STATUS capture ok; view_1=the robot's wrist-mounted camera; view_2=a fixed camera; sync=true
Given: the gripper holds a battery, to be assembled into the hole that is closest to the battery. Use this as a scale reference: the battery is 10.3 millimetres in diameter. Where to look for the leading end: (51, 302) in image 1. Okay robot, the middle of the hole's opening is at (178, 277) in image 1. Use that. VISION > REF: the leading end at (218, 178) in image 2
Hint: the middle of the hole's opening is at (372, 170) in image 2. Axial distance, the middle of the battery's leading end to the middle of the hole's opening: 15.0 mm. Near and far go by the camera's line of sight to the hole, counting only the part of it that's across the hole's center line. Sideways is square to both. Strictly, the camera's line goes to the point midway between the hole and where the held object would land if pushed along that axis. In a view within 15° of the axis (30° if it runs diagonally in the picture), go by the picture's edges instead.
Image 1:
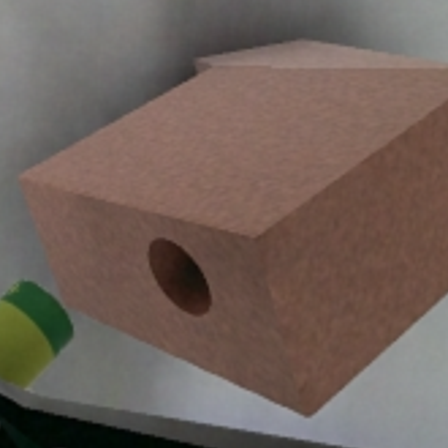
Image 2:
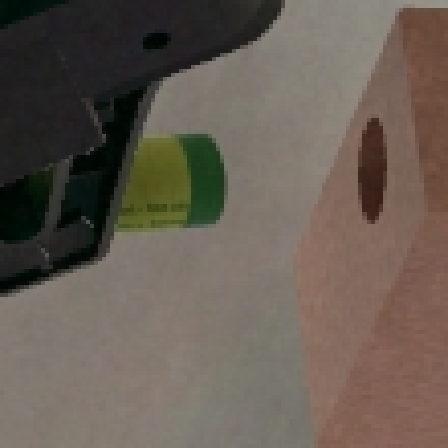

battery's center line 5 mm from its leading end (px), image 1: (25, 329)
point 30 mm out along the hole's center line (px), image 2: (95, 165)
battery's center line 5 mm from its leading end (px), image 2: (175, 182)
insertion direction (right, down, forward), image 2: [0.99, 0.01, 0.17]
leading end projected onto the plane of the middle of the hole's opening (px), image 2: (353, 181)
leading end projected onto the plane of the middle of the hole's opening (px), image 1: (137, 246)
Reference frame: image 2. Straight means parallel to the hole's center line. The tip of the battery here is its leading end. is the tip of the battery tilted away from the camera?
yes
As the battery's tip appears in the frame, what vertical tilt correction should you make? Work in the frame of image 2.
Tip tilted down
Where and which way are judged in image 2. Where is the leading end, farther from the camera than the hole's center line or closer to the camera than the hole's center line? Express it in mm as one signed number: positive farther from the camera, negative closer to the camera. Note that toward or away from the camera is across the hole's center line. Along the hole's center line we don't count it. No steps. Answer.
7.7
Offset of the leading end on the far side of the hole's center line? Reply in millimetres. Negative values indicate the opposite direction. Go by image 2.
7.7
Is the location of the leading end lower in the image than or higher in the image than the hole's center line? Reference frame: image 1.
higher
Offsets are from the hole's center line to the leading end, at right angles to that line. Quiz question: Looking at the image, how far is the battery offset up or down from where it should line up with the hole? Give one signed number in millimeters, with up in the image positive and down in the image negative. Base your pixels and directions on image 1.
+6.3 mm
